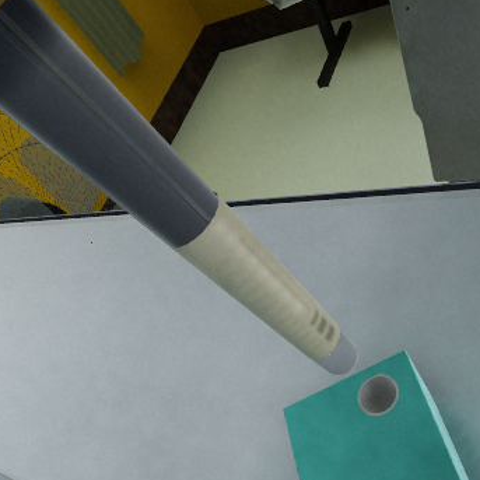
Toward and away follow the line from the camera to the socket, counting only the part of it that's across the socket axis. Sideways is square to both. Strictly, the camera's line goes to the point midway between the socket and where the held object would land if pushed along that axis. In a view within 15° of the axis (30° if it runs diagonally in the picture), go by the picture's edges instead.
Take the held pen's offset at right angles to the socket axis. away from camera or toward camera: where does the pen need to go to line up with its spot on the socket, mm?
toward camera, 6.8 mm
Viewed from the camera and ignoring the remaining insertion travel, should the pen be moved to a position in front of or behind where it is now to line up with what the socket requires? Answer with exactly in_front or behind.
in_front
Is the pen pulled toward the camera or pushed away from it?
pushed
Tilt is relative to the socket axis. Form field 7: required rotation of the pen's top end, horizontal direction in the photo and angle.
Right, 1.9°
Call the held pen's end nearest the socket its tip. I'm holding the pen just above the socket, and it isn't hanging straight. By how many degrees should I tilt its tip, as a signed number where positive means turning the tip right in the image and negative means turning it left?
-1.9°
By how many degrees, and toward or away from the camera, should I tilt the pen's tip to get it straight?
4.7 degrees, away from the camera.
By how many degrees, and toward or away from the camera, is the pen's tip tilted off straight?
4.7 degrees, toward the camera.
